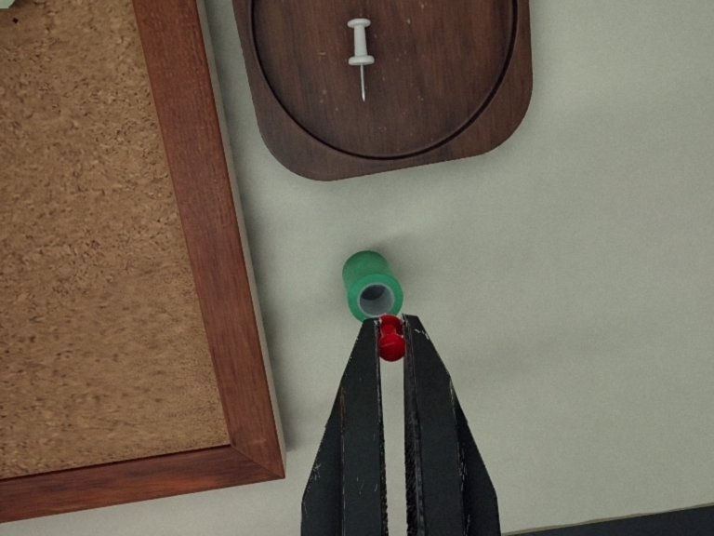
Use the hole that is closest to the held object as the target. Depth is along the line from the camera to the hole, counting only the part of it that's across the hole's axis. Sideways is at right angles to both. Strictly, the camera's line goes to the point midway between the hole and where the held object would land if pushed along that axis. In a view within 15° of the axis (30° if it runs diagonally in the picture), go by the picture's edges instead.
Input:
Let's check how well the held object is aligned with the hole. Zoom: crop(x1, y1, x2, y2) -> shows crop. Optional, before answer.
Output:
crop(300, 200, 480, 380)
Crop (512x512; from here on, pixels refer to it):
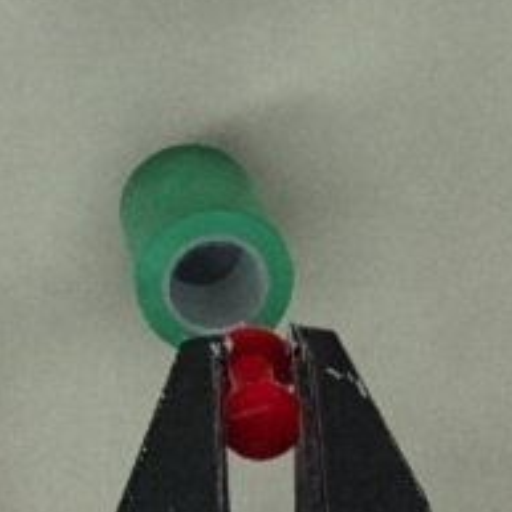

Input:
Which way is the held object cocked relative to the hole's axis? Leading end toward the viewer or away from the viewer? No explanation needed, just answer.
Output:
Away

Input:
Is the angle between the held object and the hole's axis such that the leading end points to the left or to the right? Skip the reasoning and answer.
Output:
Right

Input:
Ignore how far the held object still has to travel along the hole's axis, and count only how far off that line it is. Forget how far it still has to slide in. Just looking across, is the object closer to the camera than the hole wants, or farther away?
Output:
closer

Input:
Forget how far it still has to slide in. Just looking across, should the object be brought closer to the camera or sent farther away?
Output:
farther away
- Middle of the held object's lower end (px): [239, 320]
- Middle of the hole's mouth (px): [216, 285]
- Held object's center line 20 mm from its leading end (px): [258, 406]
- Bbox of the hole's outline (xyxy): [169, 240, 262, 328]
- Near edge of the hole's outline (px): [200, 243]
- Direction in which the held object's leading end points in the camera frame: [-0.03, -0.28, 0.96]
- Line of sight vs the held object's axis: 22°
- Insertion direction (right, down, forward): [-0.10, -0.30, 0.95]
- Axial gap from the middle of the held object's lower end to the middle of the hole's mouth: 29 mm
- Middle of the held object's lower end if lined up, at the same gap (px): [255, 392]
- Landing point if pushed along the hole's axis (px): [202, 223]
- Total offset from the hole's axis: 8 mm
